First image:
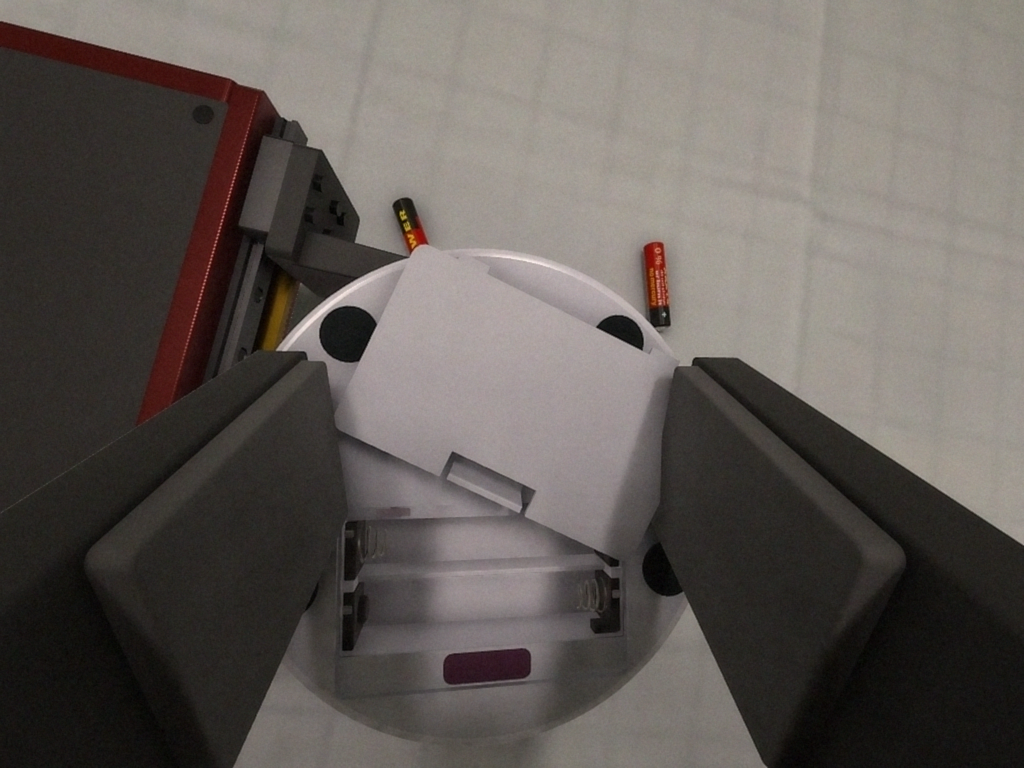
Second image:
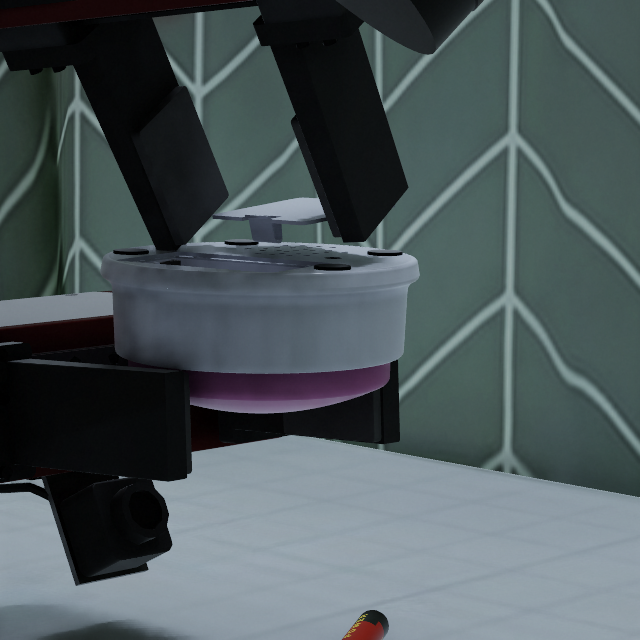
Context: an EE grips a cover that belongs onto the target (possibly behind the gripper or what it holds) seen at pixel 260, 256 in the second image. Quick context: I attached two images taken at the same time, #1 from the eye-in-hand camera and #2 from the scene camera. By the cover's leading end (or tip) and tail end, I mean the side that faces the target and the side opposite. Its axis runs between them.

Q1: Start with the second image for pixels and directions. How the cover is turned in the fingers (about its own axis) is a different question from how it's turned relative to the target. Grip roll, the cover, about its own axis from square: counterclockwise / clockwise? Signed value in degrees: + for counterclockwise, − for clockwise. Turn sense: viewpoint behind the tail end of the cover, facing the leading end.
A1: -25
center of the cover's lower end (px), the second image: [267, 242]
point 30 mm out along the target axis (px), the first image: [519, 531]
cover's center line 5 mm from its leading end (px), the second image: [265, 224]
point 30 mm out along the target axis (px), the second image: [262, 146]
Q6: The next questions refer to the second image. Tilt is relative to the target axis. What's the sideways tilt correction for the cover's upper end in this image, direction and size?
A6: Right, 8°
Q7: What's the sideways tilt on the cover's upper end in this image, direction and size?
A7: Left, 8°
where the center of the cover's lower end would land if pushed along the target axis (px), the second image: [267, 255]
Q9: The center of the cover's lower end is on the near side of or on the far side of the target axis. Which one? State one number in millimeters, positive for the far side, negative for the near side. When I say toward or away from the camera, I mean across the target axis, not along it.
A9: 3
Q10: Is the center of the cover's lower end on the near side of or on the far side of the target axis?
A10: far side
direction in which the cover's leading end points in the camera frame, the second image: [0.12, 0.98, 0.16]
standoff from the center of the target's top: 4 mm
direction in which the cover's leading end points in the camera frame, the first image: [-0.05, -0.03, 1.00]
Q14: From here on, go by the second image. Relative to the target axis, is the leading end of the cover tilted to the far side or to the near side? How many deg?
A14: far side, 2°
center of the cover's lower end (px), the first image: [490, 468]
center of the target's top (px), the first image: [489, 487]
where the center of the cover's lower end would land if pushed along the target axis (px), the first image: [488, 466]
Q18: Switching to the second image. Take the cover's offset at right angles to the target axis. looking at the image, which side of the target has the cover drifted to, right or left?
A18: right
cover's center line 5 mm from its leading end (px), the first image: [490, 475]
